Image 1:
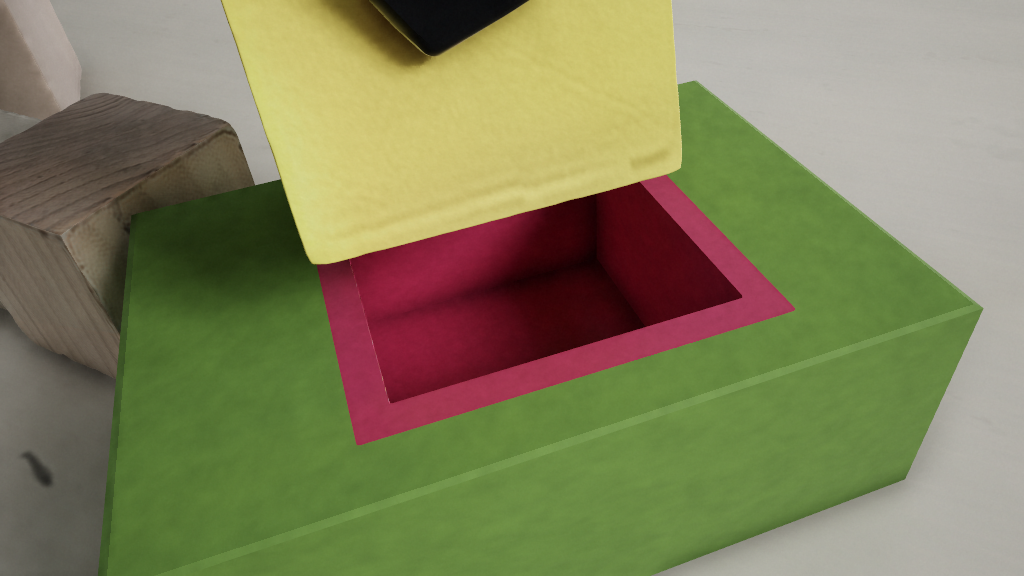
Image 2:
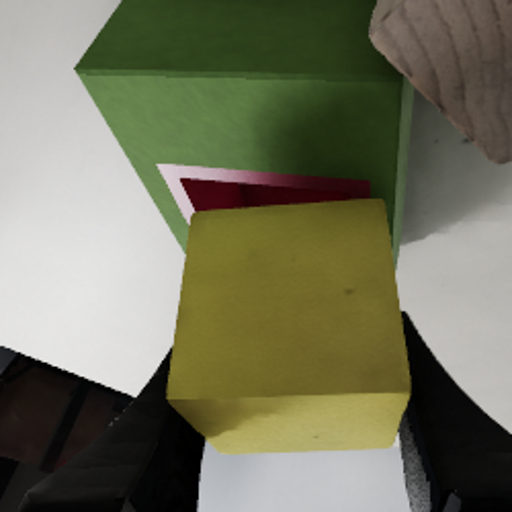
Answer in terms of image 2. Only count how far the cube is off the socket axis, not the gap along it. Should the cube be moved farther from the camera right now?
Yes
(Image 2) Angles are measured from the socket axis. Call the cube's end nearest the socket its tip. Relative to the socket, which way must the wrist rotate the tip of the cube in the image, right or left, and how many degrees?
Right, 13 degrees
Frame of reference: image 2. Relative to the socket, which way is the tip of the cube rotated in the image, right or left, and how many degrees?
Left, 13 degrees
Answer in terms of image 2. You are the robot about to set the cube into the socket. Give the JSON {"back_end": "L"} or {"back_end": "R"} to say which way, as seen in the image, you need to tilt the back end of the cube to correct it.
{"back_end": "L"}
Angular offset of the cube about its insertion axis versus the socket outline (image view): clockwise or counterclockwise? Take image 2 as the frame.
clockwise
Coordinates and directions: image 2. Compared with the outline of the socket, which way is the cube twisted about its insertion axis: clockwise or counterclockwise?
It's twisted clockwise.
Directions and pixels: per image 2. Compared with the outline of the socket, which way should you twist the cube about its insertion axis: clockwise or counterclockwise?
Twist it counterclockwise.
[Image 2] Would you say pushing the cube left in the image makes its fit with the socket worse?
No
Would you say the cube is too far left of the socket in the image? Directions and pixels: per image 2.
No
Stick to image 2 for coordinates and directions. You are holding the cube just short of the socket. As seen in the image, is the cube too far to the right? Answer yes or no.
Yes
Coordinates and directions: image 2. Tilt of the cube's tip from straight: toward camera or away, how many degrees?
Away, 6°
